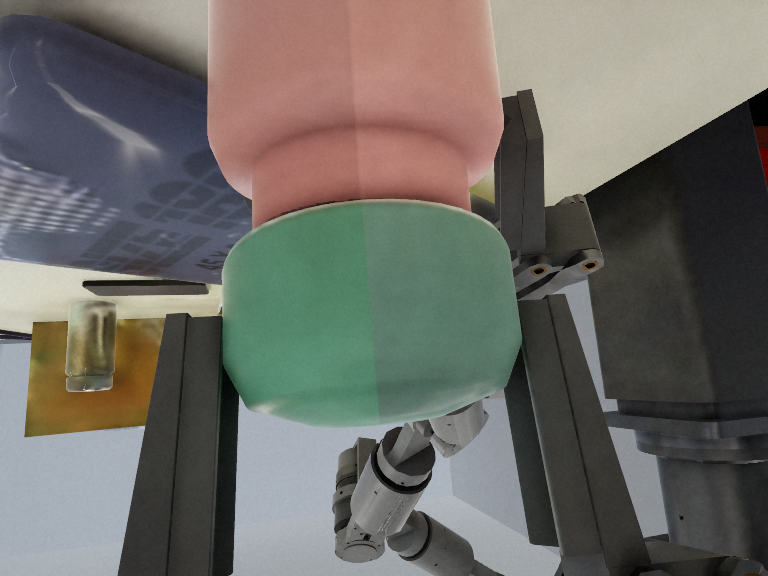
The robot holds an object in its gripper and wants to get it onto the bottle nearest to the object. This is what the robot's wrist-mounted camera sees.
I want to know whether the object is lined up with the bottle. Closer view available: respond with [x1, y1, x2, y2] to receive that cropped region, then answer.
[100, 20, 530, 450]
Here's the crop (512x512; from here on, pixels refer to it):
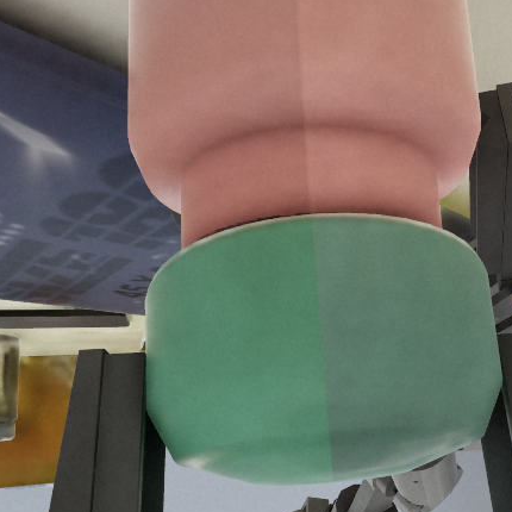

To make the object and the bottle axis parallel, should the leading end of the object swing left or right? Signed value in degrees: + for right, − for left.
1

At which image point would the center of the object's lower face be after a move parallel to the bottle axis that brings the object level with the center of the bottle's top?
(316, 260)

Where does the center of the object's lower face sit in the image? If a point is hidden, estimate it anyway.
(318, 294)

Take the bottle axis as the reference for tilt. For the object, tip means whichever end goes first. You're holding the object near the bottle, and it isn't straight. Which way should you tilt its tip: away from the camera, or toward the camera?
toward

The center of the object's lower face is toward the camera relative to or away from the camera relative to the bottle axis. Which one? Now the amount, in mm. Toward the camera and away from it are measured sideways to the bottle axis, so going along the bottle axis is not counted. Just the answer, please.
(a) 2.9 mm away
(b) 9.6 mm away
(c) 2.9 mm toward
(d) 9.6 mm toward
a

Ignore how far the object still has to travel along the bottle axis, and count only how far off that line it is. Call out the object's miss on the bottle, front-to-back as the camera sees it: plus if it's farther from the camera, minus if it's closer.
+2.9 mm

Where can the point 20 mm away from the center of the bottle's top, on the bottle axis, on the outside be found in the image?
(319, 345)

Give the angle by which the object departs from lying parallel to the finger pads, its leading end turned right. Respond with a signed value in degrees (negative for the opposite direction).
0

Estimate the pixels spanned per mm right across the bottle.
4.5

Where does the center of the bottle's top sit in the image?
(314, 257)

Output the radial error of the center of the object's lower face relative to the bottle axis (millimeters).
2.9
